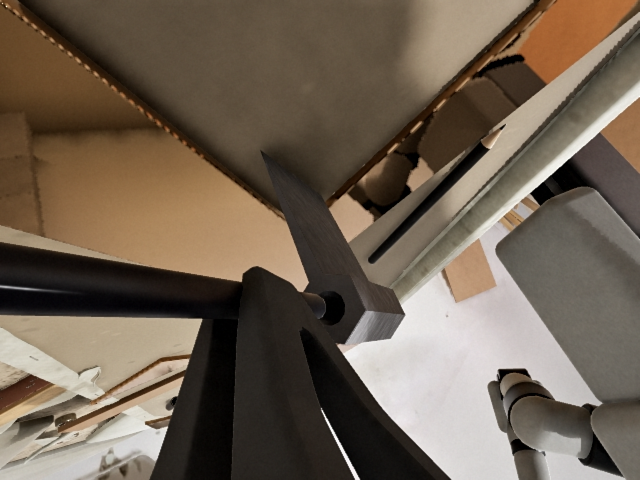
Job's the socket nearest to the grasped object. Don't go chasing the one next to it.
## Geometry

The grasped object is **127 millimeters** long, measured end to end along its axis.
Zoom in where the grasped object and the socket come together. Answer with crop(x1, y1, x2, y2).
crop(300, 260, 400, 360)
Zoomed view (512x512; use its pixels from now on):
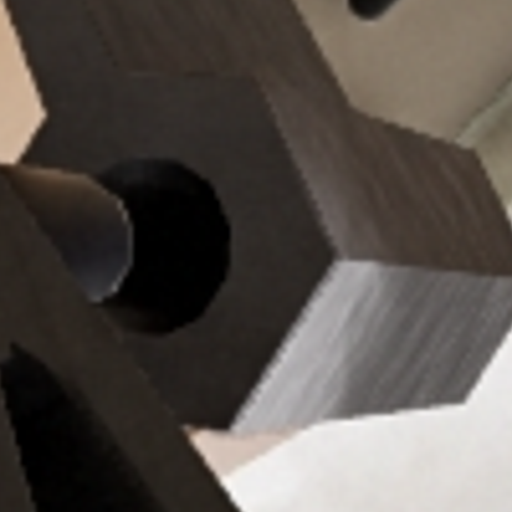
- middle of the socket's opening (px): [146, 245]
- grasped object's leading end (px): [82, 243]
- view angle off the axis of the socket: 23°
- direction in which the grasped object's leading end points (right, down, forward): [0.41, 0.20, 0.89]

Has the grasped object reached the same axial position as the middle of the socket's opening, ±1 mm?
no
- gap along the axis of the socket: 15.6 mm
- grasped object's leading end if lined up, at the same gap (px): [36, 234]
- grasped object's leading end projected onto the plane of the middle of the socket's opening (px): [188, 254]

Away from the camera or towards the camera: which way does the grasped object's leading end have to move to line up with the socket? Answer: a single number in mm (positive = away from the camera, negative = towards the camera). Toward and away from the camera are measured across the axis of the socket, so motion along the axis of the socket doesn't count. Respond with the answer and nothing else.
+2.9
